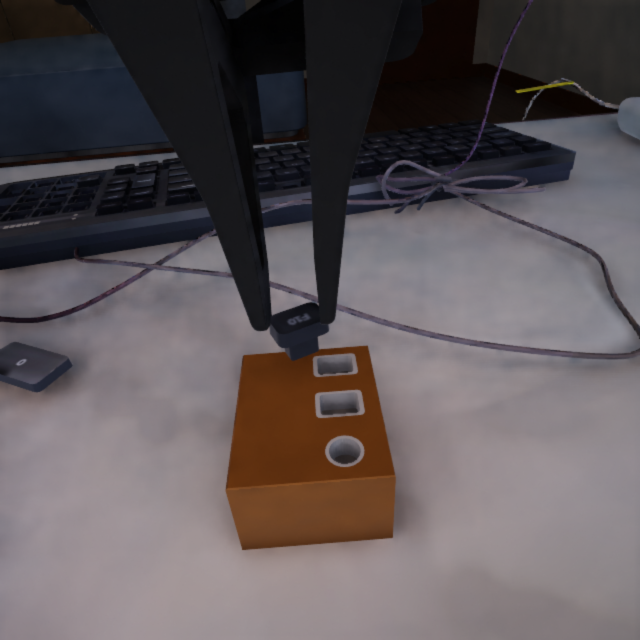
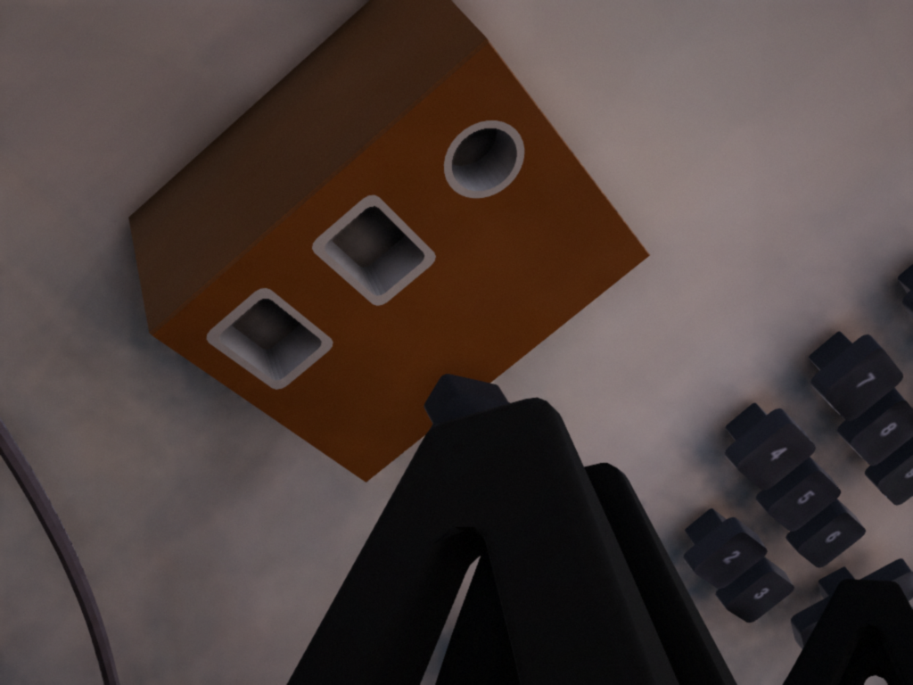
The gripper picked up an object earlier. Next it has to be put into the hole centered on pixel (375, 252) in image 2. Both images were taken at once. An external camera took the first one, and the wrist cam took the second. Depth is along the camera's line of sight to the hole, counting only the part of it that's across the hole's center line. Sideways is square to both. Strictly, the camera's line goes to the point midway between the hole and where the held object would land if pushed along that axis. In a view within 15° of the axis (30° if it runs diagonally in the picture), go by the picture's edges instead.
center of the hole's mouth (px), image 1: (339, 403)
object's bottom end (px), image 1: (302, 350)
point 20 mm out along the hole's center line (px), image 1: (336, 352)
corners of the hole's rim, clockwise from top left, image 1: (319, 394), (357, 391), (360, 412), (320, 415)
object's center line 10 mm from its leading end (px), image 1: (298, 322)
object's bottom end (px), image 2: (461, 397)
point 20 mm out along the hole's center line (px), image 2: (423, 346)
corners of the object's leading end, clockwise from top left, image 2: (443, 372), (501, 385), (479, 420), (421, 408)
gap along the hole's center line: 2.04 cm
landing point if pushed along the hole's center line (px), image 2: (411, 300)
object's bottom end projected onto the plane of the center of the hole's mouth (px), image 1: (307, 402)
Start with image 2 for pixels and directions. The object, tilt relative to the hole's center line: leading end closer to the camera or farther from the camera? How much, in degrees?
closer, 1 degree
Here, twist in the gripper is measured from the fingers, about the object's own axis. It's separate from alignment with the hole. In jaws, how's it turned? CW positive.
-24°
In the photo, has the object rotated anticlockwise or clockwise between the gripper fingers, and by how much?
It has rotated 24° anticlockwise between the fingers.
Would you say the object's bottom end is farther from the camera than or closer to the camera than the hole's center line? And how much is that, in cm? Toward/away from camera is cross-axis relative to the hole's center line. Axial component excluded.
farther, 0.97 cm
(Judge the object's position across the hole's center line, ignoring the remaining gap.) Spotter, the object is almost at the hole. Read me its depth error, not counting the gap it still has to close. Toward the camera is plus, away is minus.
-9.7 mm
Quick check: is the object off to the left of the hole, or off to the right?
It's off to the right.
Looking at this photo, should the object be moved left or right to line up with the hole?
It should be moved left.
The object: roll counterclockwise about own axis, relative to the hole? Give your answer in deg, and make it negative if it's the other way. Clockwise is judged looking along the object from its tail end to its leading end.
24
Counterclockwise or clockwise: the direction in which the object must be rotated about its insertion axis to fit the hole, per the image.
clockwise
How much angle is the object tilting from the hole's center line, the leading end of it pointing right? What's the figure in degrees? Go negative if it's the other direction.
-2
